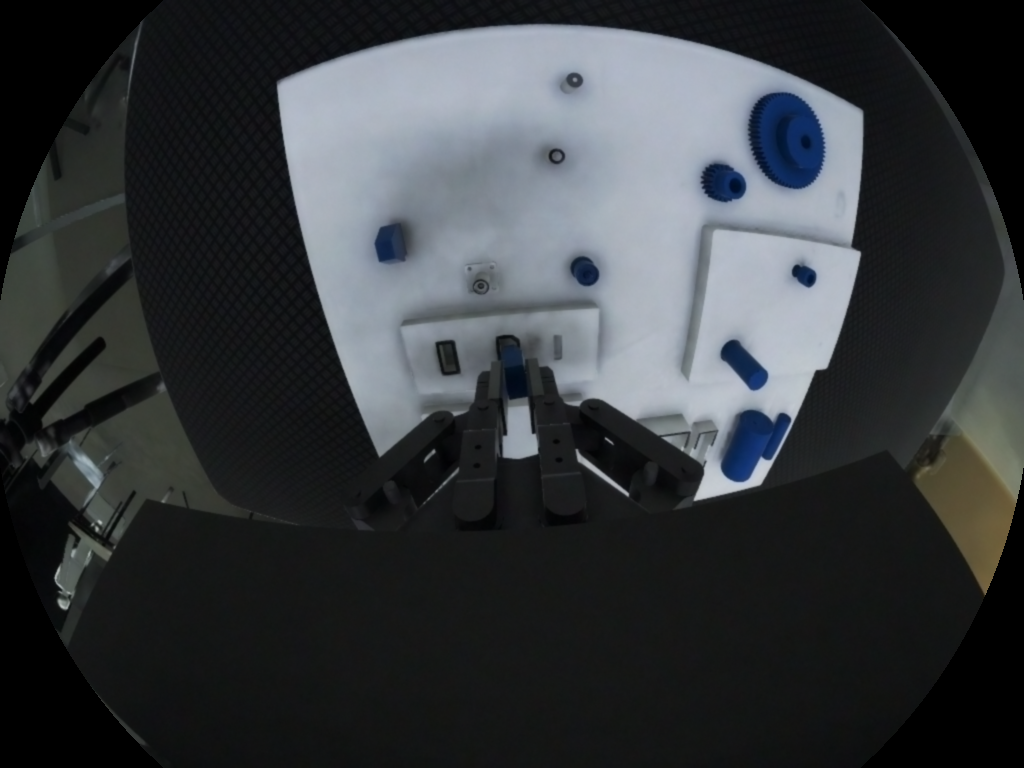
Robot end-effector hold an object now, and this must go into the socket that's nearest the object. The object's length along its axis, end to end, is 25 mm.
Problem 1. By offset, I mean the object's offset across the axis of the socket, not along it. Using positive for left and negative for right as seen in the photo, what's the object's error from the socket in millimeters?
-3.0 mm
